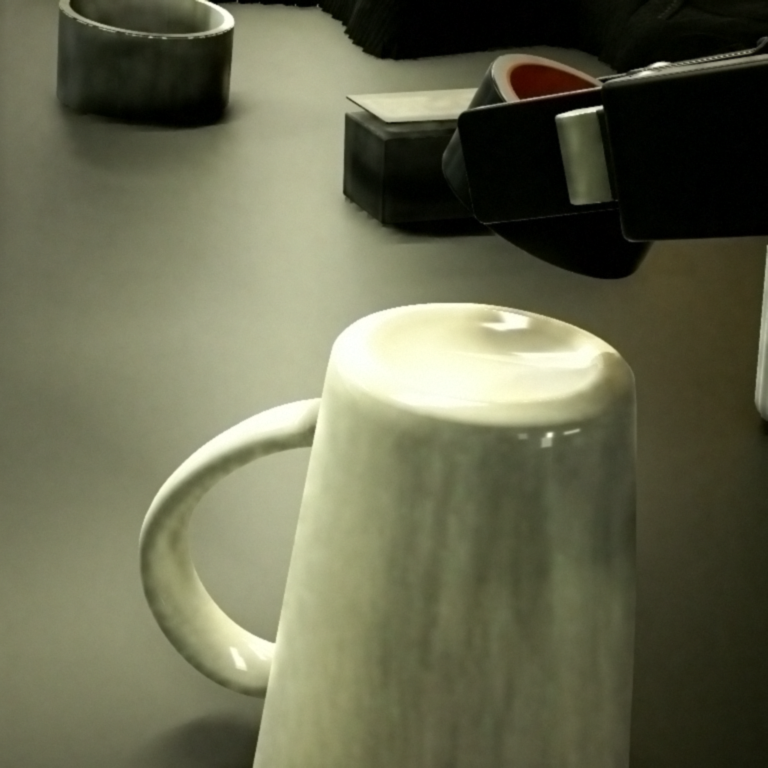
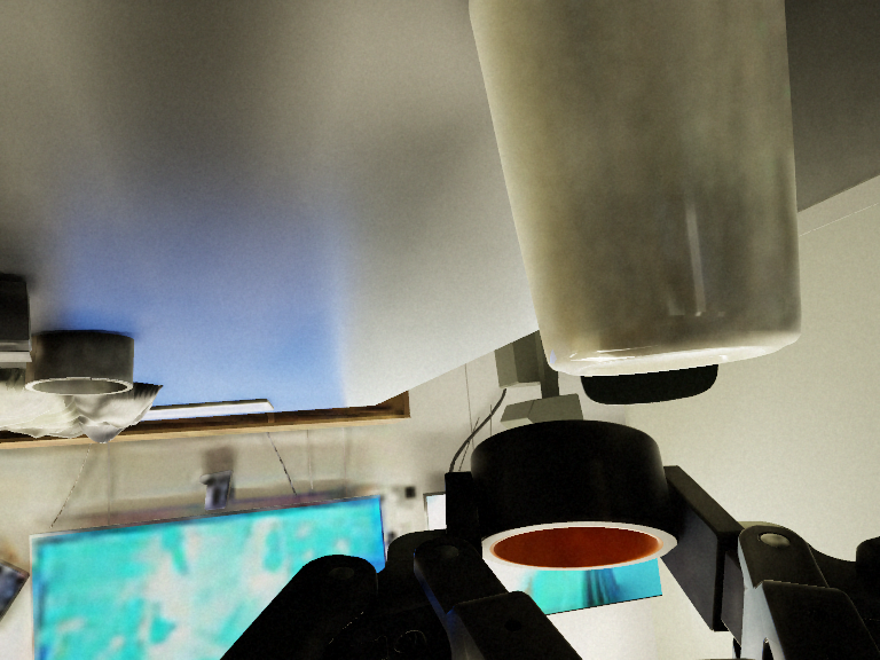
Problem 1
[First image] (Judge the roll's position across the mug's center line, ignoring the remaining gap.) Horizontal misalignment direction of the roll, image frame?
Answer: right
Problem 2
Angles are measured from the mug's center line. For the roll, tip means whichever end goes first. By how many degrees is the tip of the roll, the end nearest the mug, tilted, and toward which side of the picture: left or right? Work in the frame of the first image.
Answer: 22° to the left
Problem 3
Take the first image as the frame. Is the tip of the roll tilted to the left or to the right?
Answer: The tip is tilted to the left.
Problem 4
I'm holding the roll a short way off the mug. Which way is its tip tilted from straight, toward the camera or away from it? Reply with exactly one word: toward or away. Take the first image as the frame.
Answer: away
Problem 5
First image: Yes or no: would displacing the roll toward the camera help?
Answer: Yes
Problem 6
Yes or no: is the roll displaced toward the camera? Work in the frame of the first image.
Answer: No
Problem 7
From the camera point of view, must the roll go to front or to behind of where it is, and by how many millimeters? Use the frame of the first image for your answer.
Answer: To front, 27.5 mm
